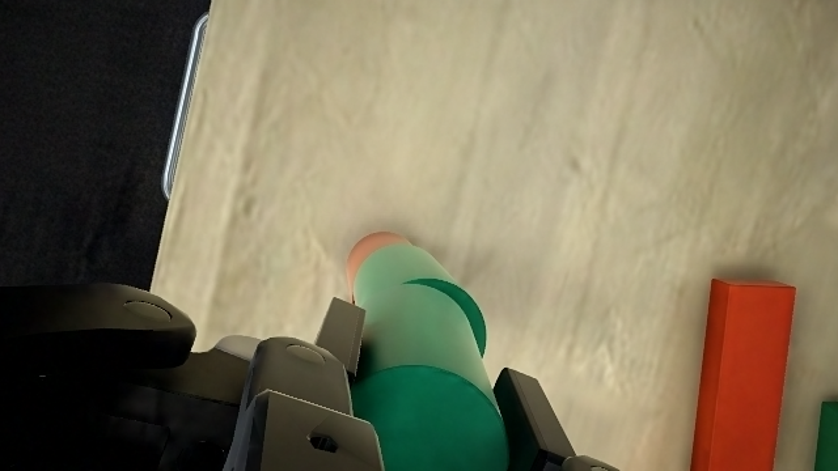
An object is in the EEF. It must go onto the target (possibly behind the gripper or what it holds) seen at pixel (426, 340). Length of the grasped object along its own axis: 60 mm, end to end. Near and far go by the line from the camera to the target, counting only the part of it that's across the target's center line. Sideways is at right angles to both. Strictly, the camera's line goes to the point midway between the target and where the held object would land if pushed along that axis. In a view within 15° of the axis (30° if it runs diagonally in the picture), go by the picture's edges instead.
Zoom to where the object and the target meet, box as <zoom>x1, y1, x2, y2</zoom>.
<zoom>260, 201, 530, 471</zoom>
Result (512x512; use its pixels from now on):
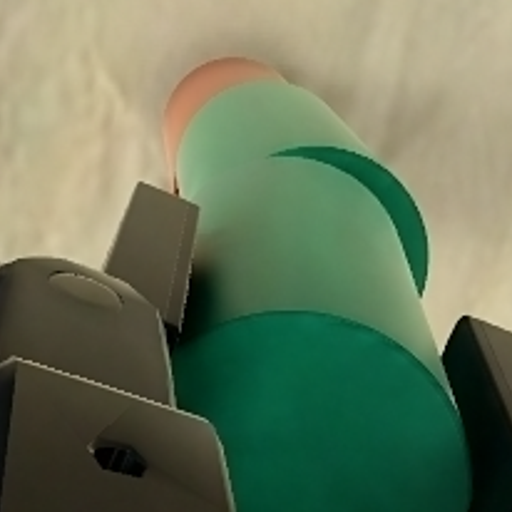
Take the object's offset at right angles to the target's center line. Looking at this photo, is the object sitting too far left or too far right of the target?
It's sitting too far left.
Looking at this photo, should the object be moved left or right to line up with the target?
It should be moved right.
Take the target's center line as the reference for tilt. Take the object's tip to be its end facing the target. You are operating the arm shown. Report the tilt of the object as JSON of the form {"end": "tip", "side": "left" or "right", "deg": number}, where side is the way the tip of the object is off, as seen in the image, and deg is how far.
{"end": "tip", "side": "right", "deg": 6.0}
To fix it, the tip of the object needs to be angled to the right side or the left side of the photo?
It needs to be angled to the left side.
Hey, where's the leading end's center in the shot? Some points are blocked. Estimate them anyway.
(284, 273)
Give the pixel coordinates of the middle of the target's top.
(314, 263)
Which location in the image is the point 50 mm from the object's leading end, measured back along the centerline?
(288, 440)
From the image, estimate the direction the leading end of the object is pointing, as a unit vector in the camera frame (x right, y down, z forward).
[-0.02, -0.14, 0.99]
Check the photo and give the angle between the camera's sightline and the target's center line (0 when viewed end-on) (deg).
17.8 degrees
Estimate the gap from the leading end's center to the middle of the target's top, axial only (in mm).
1.8 mm
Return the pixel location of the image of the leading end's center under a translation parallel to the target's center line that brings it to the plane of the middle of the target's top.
(282, 268)
